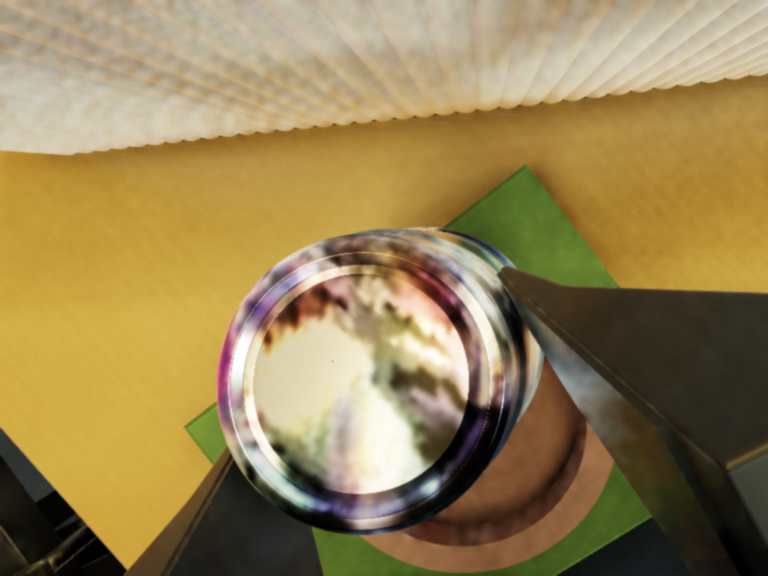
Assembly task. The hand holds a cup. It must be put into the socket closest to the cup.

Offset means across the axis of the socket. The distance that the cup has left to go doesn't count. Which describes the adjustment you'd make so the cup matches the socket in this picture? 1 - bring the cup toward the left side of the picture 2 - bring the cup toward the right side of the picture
2

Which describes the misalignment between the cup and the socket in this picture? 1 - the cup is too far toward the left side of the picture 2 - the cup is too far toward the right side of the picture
1

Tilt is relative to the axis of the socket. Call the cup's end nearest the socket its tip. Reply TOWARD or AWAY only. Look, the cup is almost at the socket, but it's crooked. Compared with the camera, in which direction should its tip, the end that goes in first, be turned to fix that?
TOWARD

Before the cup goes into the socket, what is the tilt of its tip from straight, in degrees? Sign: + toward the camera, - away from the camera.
-7.2°

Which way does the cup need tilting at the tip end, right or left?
Left

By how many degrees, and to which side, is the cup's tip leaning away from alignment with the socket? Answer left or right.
5.1 degrees, right

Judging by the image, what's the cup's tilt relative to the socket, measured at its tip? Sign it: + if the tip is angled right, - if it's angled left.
5.1°

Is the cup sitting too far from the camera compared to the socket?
No

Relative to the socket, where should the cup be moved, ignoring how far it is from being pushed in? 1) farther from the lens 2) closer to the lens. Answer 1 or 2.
1

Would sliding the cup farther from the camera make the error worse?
No
